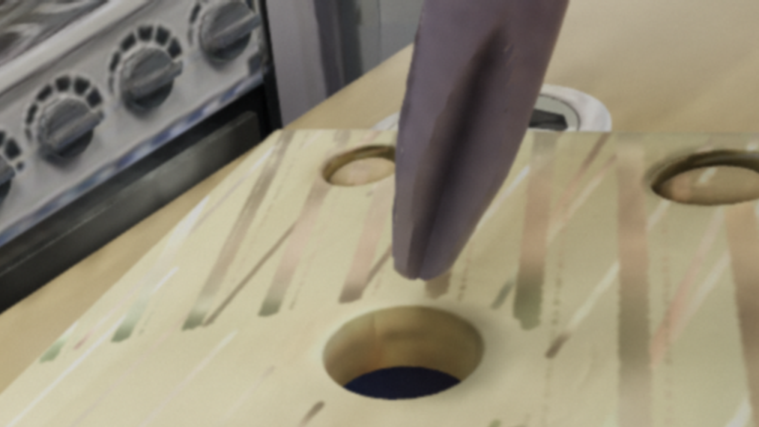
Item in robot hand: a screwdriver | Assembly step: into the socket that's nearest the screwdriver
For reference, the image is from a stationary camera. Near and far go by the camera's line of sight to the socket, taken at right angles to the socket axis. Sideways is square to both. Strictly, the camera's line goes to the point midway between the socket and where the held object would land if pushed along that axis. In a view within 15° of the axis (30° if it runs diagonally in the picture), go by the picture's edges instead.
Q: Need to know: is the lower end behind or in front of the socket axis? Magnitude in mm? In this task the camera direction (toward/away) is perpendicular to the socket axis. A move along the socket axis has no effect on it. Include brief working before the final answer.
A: Lower end at (417, 271), socket at (399, 349)
Gap along the axis ≈ 8.7 mm
Pushed straight in, it lands at (417, 339)
Its miss has a component of 9.4 px away from the viewer
Scale that way ≈ 6.22 px/mm
Offset = 9.4 / 6.22 = 1.5 mm
Final answer: Behind, 1.5 mm

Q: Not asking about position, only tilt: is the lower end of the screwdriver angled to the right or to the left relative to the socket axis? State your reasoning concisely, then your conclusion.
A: Lower end at (417, 271)
20 mm back along its center line: (481, 47)
If it were straight, that would be at (418, 64)
The difference has a component of 65.5 px to the right
At about 15.22 px/mm, that's 65.5 / 15.22 = 4.3 mm
Its top leans asin(4.3 / 20) = 12° that way, so its lower end points to the left
Final answer: Left

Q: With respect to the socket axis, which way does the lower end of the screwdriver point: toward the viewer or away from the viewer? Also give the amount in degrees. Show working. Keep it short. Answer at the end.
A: If it were straight, the screwdriver would be seen about 54° from end-on
It's seen about 60° from end-on
Its top leans 60 - 54 = 6° away from the viewer, so its lower end points toward the viewer
Final answer: Toward, 6°

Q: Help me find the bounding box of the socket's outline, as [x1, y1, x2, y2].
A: [323, 305, 482, 398]

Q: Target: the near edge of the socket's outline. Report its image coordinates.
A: (398, 398)

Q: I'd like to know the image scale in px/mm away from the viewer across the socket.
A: 6.3

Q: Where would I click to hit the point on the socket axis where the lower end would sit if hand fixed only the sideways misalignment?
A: (397, 282)

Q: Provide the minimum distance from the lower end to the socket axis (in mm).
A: 2.3 mm
